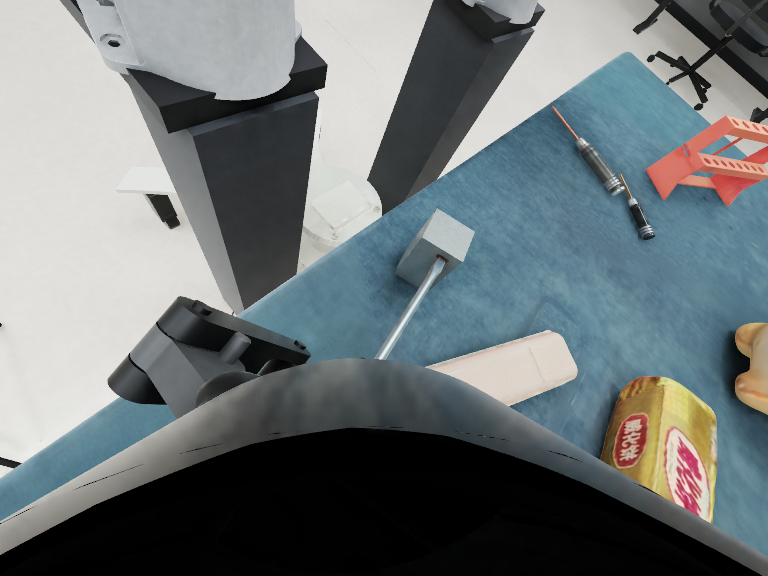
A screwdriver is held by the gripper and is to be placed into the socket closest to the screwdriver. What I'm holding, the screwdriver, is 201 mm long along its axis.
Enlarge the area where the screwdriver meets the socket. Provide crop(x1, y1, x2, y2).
crop(390, 230, 490, 330)
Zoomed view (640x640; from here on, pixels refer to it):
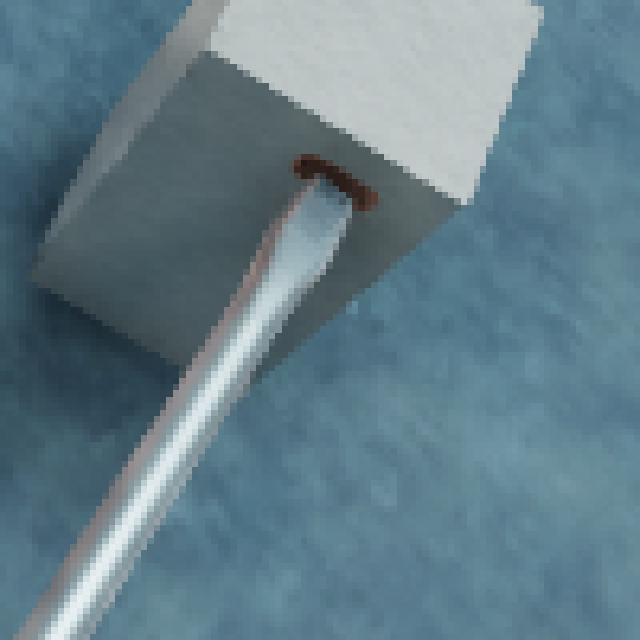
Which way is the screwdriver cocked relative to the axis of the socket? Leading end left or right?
right
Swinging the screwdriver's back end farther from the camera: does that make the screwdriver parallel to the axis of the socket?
yes
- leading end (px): (334, 189)
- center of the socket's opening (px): (334, 183)
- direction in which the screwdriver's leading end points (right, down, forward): [0.48, -0.66, 0.57]
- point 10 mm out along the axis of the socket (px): (306, 246)
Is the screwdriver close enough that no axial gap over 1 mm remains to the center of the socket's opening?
yes
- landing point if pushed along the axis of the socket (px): (336, 185)
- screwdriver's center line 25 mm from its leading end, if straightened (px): (262, 352)
